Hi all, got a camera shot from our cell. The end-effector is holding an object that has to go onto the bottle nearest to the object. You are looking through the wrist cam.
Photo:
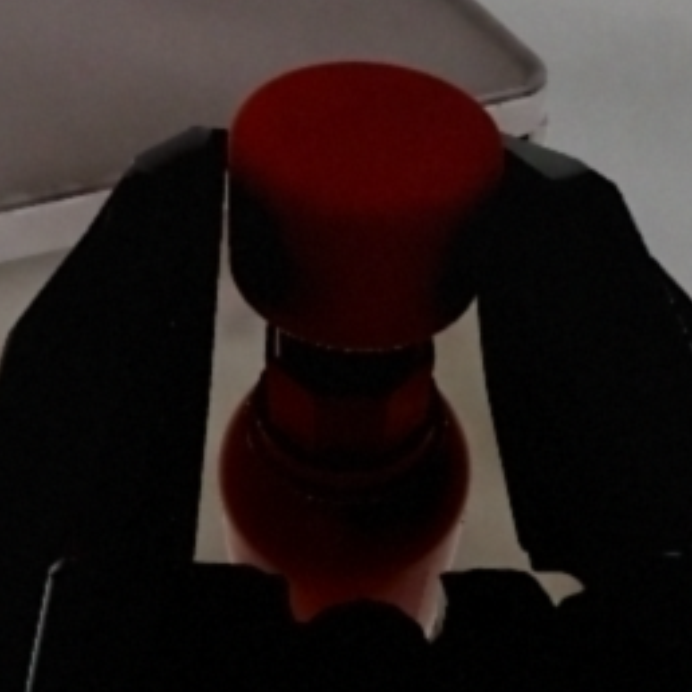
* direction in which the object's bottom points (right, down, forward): [-0.04, 0.84, 0.54]
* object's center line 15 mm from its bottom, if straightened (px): x=358, y=162
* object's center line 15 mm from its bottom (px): x=365, y=158
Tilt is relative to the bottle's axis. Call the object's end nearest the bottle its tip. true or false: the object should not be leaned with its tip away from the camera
false
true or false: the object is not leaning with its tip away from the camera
true
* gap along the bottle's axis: 19.0 mm
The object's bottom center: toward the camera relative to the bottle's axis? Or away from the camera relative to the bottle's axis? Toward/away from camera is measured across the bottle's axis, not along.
toward
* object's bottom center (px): x=355, y=260
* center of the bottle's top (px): x=350, y=330
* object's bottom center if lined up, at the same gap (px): x=353, y=230
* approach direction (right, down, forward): [0.01, 0.82, 0.57]
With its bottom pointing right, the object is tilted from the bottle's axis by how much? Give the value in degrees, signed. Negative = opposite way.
-3
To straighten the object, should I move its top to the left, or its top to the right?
Top to the left
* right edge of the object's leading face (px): x=479, y=268
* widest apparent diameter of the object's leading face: 251 px
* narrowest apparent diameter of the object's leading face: 166 px
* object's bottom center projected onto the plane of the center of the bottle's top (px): x=351, y=360
